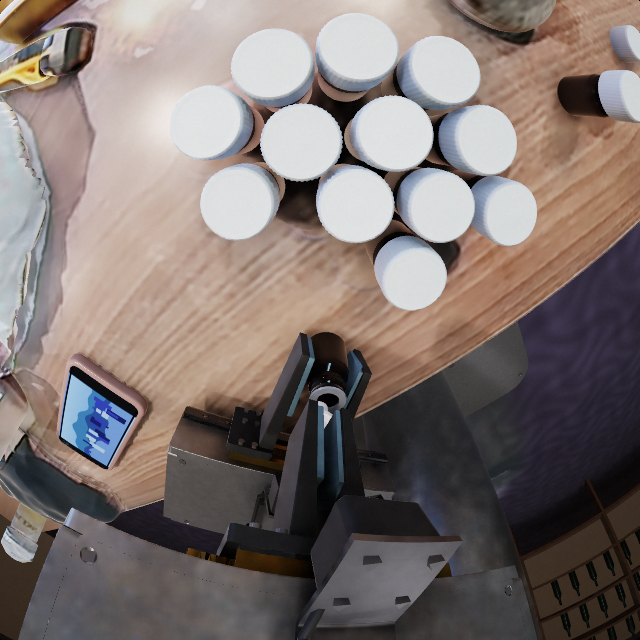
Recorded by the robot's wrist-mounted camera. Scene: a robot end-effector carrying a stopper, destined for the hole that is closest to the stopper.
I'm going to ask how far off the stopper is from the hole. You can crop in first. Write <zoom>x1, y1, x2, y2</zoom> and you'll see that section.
<zoom>260, 370, 360, 470</zoom>
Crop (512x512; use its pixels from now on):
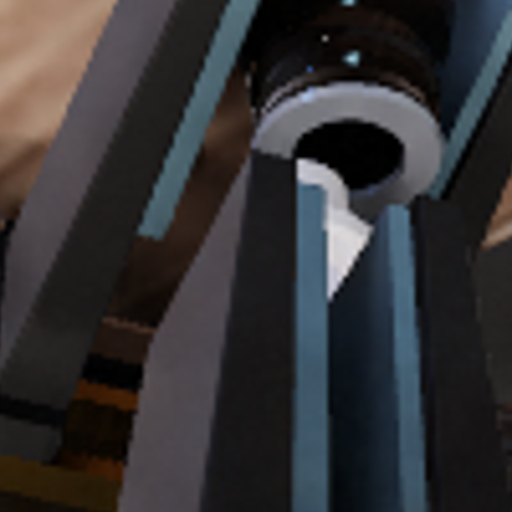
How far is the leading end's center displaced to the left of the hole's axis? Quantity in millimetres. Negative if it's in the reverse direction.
+5.2
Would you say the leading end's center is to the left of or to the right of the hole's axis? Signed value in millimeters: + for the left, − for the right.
+5.2
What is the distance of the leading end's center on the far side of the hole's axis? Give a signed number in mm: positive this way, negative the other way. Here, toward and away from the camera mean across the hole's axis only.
+2.4
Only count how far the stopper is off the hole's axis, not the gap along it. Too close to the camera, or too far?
Too far.
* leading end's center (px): (296, 197)
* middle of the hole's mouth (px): (347, 160)
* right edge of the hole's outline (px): (403, 158)
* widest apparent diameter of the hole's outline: 110 px
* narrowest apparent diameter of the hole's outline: 75 px
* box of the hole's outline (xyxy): [292, 121, 402, 197]
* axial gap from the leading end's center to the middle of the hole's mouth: 2.6 mm
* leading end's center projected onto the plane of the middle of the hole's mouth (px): (295, 178)
